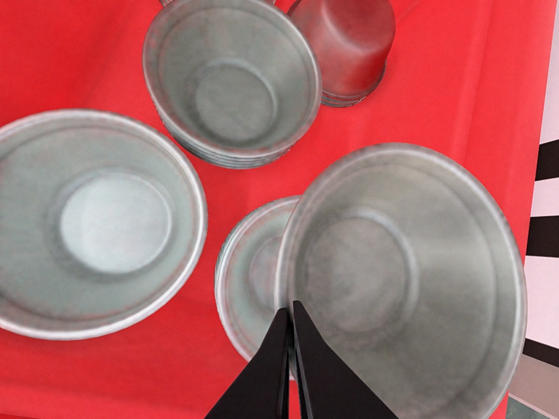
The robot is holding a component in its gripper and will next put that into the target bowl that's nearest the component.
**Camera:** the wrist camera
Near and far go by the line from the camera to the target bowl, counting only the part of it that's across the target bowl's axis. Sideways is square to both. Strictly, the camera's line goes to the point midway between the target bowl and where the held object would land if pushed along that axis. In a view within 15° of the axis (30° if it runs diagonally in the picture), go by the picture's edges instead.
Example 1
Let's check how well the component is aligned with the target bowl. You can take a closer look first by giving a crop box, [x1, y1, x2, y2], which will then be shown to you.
[160, 80, 470, 390]
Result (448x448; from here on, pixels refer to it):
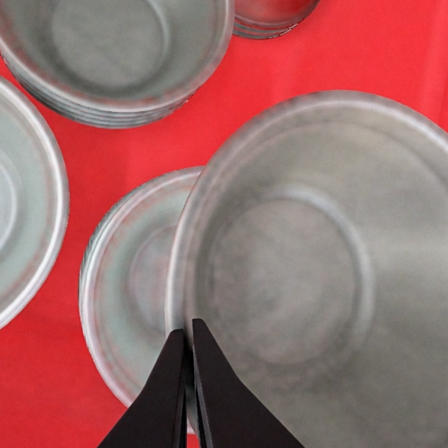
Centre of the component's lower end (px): (285, 278)
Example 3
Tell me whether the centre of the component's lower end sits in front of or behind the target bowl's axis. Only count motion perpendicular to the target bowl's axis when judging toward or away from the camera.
Behind
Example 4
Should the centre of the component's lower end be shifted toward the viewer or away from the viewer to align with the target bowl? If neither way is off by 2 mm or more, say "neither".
Toward
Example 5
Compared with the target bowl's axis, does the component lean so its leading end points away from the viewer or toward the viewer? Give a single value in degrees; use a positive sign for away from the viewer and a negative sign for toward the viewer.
1
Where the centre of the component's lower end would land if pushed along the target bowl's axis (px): (250, 269)
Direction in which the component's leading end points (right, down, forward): [-0.26, 0.14, 0.96]
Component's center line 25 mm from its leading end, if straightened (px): (319, 287)
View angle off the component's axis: 33°
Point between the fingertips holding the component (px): (188, 339)
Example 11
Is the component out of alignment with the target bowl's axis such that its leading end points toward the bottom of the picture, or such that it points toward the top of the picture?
Down
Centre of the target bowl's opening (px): (217, 294)
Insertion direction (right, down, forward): [-0.27, 0.10, 0.96]
